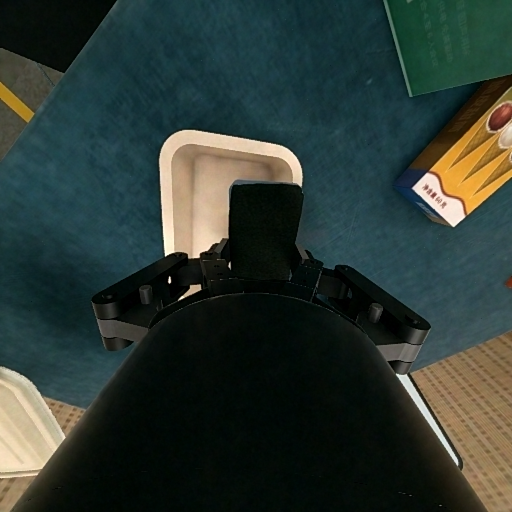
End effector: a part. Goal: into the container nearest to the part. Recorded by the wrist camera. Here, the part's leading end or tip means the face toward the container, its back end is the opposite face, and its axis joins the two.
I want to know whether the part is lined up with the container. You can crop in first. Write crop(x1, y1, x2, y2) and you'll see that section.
crop(100, 50, 400, 350)
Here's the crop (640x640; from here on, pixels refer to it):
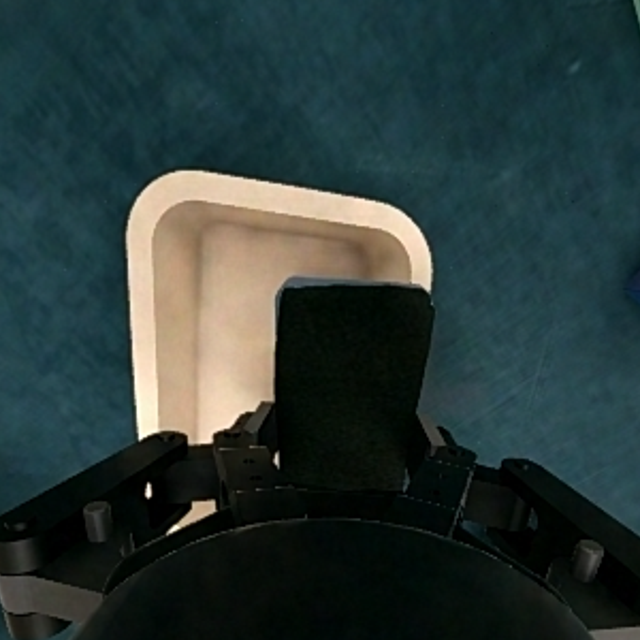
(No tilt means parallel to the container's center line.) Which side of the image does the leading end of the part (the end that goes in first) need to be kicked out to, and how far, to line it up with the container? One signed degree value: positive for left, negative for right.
8°
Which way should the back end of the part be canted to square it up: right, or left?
It should be canted right.
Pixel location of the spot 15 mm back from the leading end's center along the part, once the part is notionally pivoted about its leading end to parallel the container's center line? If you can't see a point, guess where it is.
(349, 421)
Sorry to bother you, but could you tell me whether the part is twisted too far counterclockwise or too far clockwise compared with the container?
Counterclockwise
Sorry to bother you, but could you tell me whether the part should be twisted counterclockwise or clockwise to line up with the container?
Clockwise
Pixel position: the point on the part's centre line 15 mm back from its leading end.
(343, 424)
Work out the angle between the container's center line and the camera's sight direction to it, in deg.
25
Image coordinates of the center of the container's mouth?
(271, 404)
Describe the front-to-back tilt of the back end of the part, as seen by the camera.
Leaning away from the camera
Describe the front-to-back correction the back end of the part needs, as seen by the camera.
Leaning toward the camera
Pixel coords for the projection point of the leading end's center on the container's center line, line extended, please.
(270, 415)
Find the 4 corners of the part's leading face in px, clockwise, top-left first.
(282, 272), (430, 284), (389, 501), (284, 492)
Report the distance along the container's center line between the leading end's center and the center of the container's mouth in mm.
11.3 mm
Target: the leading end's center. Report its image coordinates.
(345, 406)
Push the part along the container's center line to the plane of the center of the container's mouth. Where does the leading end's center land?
(342, 395)
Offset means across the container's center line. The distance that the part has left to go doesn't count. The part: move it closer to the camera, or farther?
Farther
